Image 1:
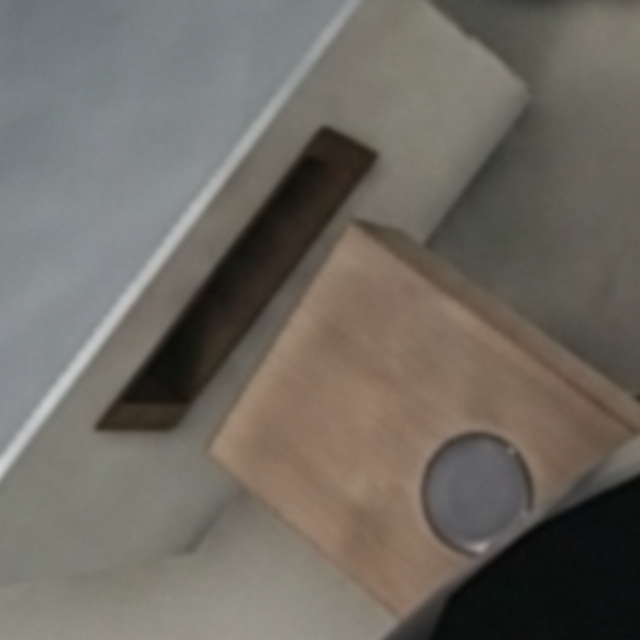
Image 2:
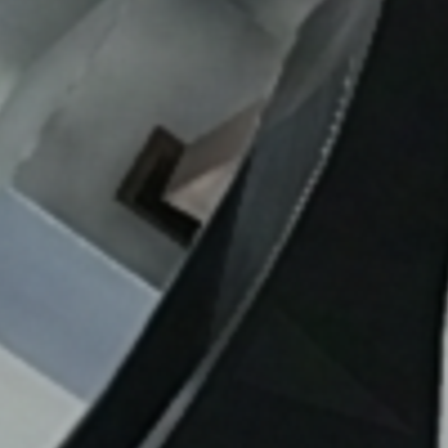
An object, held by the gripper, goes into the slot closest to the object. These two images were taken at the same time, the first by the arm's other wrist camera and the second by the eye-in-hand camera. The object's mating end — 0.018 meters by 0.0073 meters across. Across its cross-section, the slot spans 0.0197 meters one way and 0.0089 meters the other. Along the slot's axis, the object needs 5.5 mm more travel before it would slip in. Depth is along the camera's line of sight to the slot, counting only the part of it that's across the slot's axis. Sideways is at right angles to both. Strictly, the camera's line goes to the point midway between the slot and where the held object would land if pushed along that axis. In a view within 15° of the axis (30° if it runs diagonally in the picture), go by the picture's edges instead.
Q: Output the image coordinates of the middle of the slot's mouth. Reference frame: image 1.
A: (244, 284)
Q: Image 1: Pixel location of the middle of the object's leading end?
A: (302, 335)
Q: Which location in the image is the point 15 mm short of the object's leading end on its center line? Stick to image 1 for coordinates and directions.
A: (475, 469)
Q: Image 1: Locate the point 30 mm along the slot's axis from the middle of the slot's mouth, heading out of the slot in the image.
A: (594, 574)
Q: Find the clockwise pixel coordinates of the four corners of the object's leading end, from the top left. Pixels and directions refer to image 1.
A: (348, 215), (398, 226), (259, 447), (199, 452)
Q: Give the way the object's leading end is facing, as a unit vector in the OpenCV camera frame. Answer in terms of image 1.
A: [-0.79, -0.50, 0.35]
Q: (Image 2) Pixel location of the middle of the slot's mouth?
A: (219, 220)
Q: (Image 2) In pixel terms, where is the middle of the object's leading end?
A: (242, 210)
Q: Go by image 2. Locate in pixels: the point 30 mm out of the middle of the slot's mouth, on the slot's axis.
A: (353, 151)
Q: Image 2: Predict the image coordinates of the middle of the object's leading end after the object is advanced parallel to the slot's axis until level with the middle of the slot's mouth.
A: (220, 221)
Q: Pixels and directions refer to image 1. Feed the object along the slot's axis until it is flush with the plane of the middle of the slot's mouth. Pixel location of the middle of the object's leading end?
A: (243, 286)
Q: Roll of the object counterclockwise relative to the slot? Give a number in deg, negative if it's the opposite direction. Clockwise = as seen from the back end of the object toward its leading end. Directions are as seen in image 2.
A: 5
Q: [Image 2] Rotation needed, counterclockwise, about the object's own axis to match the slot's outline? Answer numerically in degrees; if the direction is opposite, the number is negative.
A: -5
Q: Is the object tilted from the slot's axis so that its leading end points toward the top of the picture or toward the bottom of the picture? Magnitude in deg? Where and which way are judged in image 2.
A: 0°
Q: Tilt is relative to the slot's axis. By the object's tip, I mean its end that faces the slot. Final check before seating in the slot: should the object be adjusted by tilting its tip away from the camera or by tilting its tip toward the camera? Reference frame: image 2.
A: It should be adjusted by tilting its tip 5° toward the camera.
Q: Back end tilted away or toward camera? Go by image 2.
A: toward
